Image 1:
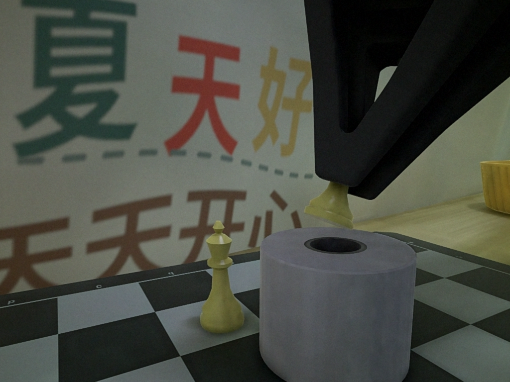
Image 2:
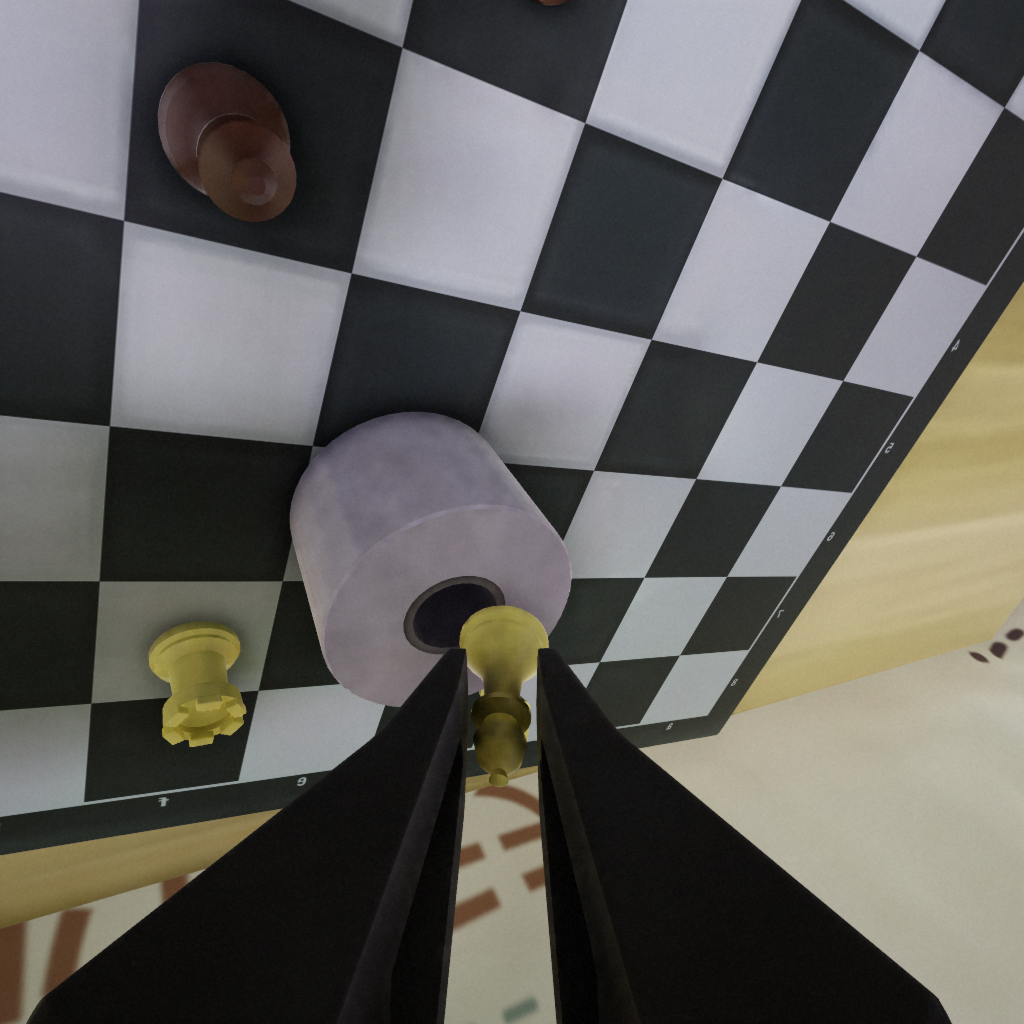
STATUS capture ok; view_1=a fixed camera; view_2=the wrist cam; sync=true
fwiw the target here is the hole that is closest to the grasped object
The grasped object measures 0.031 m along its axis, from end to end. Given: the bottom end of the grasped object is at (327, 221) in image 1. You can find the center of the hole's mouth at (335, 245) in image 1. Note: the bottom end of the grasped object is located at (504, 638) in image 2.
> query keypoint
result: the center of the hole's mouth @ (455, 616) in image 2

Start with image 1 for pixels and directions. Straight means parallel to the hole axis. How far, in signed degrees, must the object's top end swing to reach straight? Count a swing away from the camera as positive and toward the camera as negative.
-17°

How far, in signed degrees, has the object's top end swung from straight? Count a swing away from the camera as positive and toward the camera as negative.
+17°

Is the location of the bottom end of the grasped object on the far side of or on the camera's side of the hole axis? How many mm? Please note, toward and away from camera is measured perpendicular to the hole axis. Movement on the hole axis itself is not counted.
5.7 mm to the camera's side

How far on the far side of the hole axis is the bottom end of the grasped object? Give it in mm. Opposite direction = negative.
-5.7

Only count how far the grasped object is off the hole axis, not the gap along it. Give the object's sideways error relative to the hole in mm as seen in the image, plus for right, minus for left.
-2.7 mm

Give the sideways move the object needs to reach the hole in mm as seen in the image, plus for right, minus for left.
+2.7 mm

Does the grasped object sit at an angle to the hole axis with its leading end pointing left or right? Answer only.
left

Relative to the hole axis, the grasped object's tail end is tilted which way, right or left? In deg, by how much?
17° right

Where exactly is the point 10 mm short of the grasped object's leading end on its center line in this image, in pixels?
(337, 192)

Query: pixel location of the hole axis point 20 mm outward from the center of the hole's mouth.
(337, 187)

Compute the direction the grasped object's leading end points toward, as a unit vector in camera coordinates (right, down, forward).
[-0.35, 0.93, -0.08]

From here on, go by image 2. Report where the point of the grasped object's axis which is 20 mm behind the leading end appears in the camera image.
(503, 719)

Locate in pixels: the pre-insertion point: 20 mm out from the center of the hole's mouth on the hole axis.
(493, 692)

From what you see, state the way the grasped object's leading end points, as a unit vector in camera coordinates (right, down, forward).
[-0.01, -0.50, 0.87]

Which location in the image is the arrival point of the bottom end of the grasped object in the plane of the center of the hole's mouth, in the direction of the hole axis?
(485, 606)

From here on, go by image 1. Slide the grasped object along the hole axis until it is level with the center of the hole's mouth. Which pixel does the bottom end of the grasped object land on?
(326, 249)

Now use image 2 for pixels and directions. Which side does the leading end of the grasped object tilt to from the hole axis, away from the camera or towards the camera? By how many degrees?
14° away

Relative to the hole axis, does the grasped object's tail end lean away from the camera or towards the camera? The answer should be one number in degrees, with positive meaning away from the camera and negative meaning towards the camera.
-14

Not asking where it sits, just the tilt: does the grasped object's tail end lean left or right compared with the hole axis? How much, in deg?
19° left

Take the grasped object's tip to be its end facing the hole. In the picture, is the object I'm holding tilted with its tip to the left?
No
